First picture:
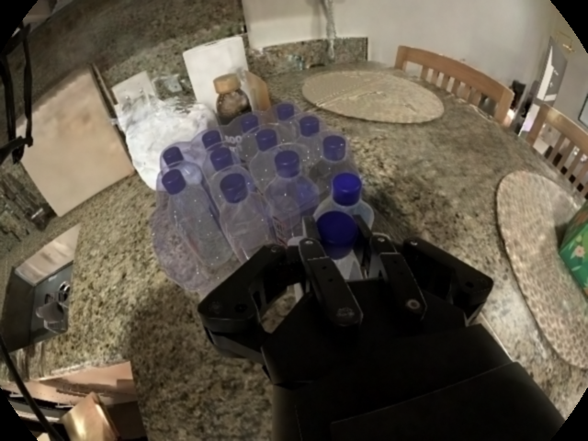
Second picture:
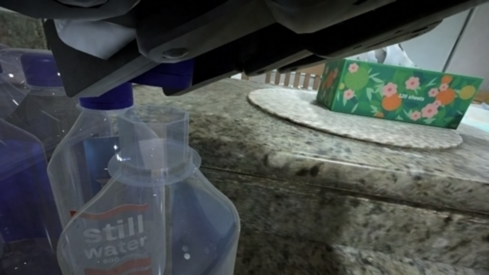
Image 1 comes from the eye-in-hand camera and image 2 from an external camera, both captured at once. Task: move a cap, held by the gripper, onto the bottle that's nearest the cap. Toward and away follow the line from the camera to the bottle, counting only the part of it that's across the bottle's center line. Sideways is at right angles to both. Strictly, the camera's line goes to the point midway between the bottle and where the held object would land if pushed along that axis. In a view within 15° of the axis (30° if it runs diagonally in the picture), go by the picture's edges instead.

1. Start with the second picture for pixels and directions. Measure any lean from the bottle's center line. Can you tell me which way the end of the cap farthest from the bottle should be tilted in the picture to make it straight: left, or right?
Left
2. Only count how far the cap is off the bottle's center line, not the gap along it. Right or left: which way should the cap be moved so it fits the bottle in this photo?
right
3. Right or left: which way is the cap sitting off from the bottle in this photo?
left
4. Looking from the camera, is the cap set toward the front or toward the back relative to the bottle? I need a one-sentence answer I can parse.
It is set toward the back.
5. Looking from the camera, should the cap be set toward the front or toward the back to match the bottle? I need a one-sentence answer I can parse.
It should be set toward the front.
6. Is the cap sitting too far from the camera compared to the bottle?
Yes
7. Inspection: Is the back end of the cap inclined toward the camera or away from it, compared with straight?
The back end is inclined 2° away from the camera.
